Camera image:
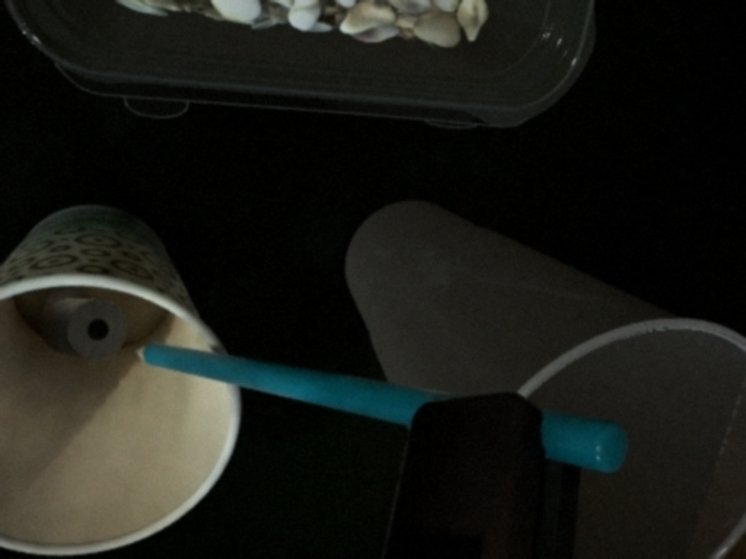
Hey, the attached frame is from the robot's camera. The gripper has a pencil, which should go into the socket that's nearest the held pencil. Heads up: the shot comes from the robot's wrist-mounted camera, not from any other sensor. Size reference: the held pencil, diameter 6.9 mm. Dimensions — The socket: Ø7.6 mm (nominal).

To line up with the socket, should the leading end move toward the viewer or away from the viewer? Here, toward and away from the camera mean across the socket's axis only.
toward
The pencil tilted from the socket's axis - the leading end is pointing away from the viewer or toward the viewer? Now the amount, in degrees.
1° away
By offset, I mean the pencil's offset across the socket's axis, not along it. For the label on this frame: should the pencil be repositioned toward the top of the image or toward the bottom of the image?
Top
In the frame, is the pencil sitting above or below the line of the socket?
Below
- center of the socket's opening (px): [98, 329]
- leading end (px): [136, 350]
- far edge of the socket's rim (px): [108, 331]
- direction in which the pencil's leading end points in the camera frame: [-0.62, 0.00, 0.79]
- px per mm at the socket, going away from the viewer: 2.9
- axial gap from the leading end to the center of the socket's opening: 32.8 mm
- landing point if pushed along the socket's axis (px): [100, 344]
